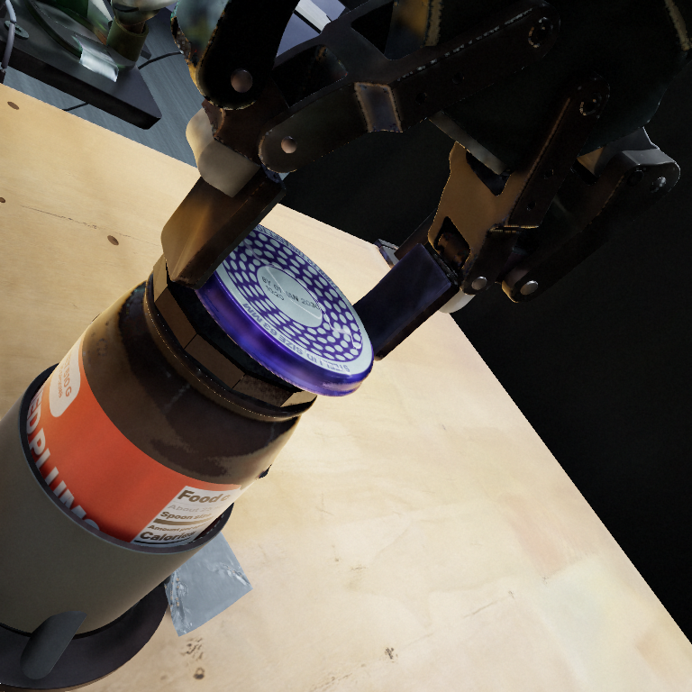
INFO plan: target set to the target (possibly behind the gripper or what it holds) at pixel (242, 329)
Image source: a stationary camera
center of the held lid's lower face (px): (278, 308)
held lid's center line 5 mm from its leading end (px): (289, 297)
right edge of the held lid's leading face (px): (360, 383)
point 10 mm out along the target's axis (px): (262, 307)
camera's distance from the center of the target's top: 18.9 cm
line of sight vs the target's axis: 61 degrees
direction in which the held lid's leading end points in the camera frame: [-0.66, 0.64, 0.38]
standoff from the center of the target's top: 0.0109 m
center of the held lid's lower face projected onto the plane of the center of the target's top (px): (257, 332)
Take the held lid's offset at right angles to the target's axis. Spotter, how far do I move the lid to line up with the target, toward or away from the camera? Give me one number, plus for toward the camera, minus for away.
+4.8 mm
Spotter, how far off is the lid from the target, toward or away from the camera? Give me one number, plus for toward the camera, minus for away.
-4.8 mm
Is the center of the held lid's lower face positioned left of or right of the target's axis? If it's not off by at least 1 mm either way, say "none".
right
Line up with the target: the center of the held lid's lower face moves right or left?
left
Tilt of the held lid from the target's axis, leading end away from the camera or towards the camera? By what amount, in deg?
1 degree towards
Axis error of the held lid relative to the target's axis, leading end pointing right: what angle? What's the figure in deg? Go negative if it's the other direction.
-1
